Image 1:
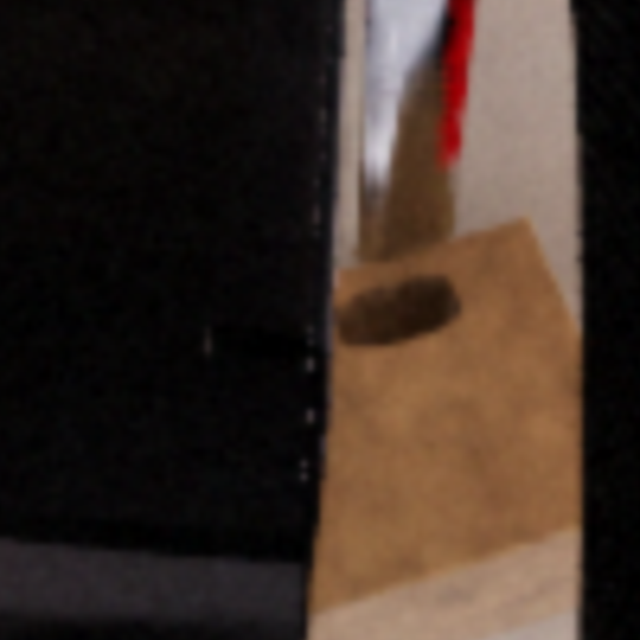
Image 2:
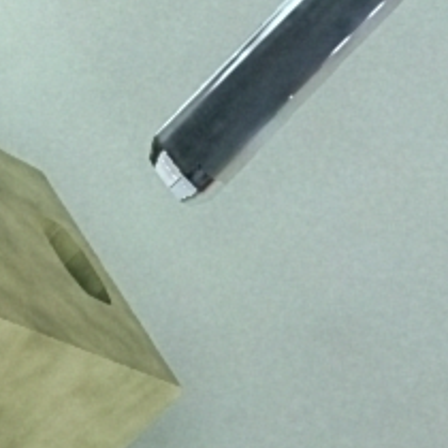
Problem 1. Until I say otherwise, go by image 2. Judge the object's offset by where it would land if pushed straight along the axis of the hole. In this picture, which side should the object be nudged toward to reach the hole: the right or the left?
It should be nudged toward the left.
